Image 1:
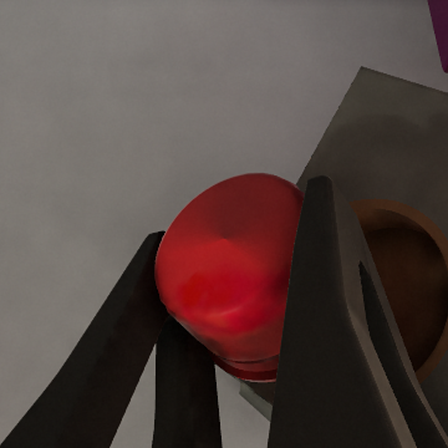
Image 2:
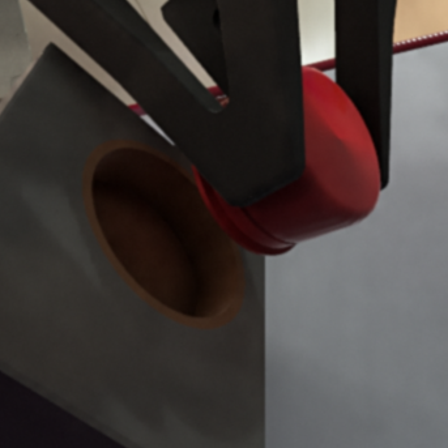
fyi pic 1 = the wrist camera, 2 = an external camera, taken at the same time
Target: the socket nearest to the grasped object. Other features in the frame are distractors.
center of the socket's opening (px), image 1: [357, 299]
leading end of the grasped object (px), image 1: [281, 300]
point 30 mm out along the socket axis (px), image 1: [278, 256]
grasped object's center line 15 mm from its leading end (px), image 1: [242, 258]
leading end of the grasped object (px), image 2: [247, 176]
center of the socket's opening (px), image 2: [170, 227]
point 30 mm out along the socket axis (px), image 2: [285, 140]
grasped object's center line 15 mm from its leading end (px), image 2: [310, 148]
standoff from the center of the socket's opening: 16 mm
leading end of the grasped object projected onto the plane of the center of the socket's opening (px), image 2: [190, 219]
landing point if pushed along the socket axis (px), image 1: [324, 319]
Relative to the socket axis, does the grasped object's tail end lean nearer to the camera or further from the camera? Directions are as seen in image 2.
nearer
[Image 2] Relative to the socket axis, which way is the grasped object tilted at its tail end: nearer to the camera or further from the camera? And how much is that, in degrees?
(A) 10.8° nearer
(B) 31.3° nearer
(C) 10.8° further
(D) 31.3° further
A
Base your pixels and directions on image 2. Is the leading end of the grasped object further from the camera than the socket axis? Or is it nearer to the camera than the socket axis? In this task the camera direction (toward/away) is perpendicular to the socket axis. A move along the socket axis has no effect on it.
further
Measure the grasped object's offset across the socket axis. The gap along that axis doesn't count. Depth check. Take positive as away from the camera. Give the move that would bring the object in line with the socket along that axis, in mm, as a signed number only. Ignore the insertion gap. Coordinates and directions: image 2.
-8
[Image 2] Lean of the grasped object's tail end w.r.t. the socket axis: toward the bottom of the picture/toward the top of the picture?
down
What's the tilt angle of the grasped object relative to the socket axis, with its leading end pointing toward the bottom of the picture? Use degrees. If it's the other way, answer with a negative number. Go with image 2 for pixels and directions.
-10.4
